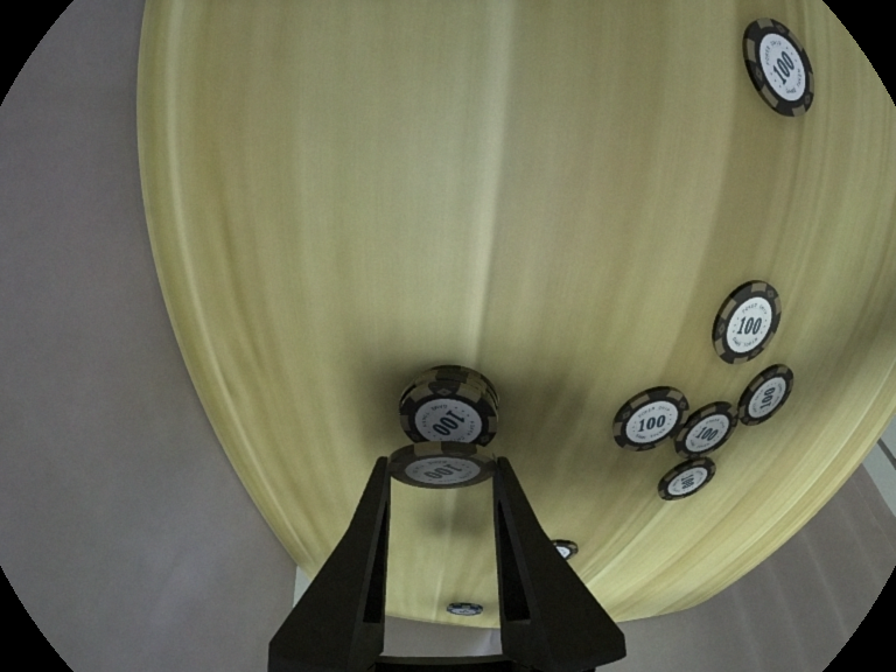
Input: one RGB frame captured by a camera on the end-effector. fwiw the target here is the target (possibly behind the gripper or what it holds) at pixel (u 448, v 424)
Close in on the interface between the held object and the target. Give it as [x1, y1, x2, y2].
[380, 340, 570, 530]
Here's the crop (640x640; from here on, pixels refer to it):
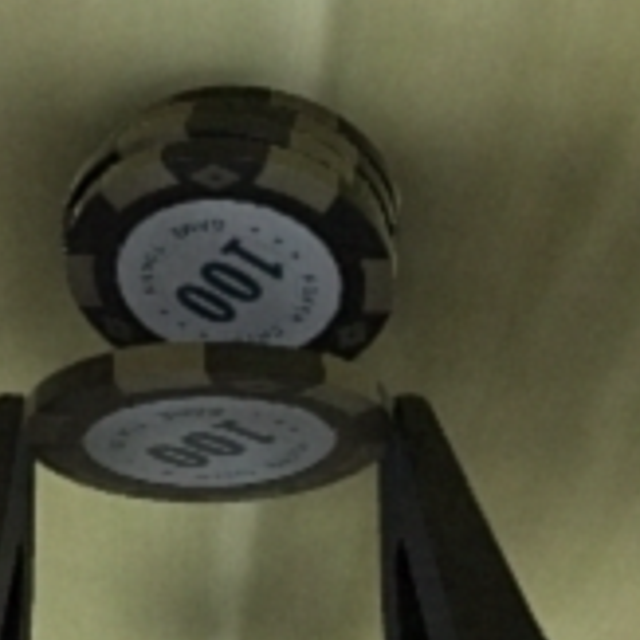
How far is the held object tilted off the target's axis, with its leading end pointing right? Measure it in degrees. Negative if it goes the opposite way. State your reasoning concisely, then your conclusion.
Leading end at [208, 419]
10 mm back along its center line: [210, 505]
If it were straight, that would be at [196, 493]
The difference has a component of 15.2 px right
At about 9.63 px/mm, that's 15.2 / 9.63 = 1.6 mm
Its rear end leans asin(1.6 / 10) = 9° that way, so its leading end points left
Answer: -9
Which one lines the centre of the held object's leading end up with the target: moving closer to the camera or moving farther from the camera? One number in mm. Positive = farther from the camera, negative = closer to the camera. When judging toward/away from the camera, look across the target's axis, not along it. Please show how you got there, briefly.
Leading end at [208, 419], target at [227, 285]
Gap along the axis ≈ 19.4 mm
Pushed straight on, it lands at [228, 295]
Its miss has a component of 9.7 px farther from the camera
Scale that way ≈ 5.74 px/mm
Offset = 9.7 / 5.74 = 1.7 mm
Answer: -1.7
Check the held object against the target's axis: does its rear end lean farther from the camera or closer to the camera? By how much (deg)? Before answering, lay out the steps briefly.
If it were straight, the held object would be seen about 52° from end-on
It's seen about 68° from end-on
Its rear end leans 68 - 52 = 16° farther from the camera, so its leading end points closer to the camera
Answer: 16° farther
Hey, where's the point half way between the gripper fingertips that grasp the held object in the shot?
[209, 416]
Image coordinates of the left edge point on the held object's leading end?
[23, 413]
